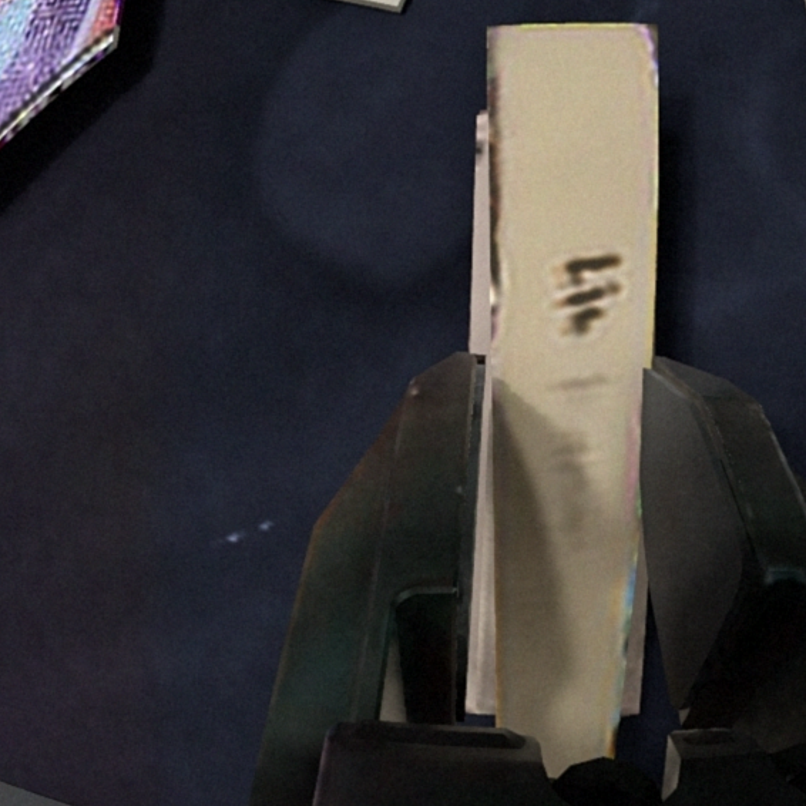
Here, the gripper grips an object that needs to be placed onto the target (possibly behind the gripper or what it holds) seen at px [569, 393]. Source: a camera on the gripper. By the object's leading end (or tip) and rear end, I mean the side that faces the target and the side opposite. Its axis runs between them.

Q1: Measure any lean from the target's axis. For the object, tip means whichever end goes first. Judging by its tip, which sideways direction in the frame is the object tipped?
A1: Left
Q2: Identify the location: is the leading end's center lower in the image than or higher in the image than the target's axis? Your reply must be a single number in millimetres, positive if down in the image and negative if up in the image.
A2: 1
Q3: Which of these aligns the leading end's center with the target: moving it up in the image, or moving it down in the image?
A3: Up
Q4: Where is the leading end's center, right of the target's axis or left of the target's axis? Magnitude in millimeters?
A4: Left, 1 mm
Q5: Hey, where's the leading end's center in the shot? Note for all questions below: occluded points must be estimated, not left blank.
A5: (565, 396)
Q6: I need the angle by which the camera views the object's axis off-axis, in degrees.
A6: 7°
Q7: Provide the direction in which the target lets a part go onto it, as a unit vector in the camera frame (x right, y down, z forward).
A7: [0.05, 0.10, 0.99]
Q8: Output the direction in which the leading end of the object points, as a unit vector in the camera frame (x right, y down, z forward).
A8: [-0.01, 0.11, 0.99]
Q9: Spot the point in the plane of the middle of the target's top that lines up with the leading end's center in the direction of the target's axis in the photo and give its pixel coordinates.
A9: (560, 400)
